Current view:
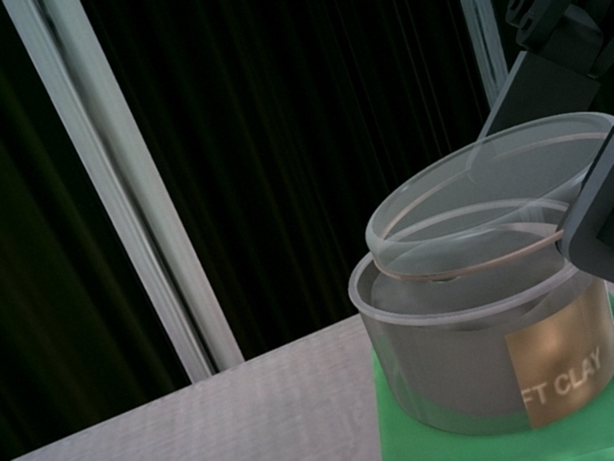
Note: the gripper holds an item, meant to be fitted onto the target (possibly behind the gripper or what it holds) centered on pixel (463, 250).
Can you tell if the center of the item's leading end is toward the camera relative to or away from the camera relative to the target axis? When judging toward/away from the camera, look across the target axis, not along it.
Away
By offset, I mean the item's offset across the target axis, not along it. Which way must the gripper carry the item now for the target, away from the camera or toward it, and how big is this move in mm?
Toward the camera, 1.7 mm.
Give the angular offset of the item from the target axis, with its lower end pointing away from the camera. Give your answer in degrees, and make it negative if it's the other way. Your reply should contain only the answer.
-1
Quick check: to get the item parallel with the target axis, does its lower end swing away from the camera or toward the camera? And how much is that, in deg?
1 deg away
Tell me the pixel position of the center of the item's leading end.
(496, 203)
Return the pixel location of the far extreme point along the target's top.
(454, 207)
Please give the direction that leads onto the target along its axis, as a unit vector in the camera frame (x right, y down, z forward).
[0.35, 0.88, 0.31]
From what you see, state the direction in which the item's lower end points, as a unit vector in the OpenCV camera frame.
[0.47, 0.84, 0.26]
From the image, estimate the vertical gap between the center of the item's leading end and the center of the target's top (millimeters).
8.5
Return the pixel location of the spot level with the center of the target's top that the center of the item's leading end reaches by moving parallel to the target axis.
(505, 236)
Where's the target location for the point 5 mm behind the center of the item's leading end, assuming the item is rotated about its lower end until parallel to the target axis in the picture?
(491, 184)
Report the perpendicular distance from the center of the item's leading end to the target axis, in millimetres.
10.3
